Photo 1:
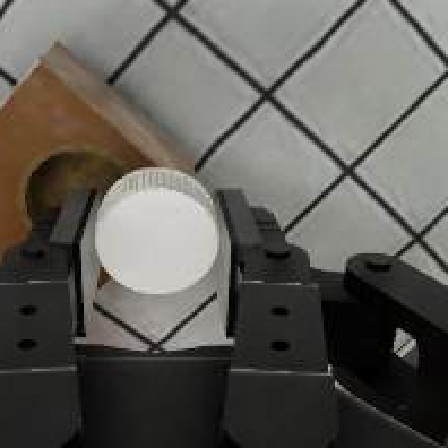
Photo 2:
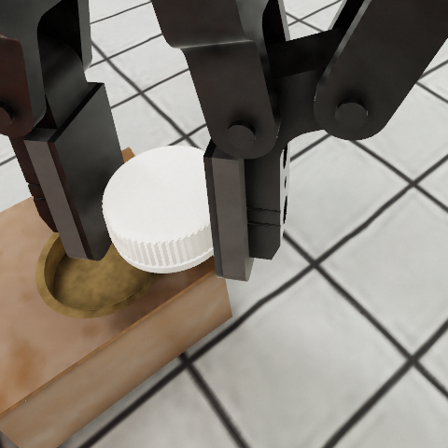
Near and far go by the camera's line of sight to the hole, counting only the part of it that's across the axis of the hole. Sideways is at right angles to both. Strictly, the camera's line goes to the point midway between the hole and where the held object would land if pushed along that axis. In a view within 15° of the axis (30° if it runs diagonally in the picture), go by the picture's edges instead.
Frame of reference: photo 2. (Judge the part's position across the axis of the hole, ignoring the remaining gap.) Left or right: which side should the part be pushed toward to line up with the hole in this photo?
left
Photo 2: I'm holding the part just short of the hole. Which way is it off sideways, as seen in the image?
Right.
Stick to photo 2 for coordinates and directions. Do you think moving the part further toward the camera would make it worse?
Yes
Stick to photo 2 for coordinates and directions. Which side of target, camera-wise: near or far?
Near.
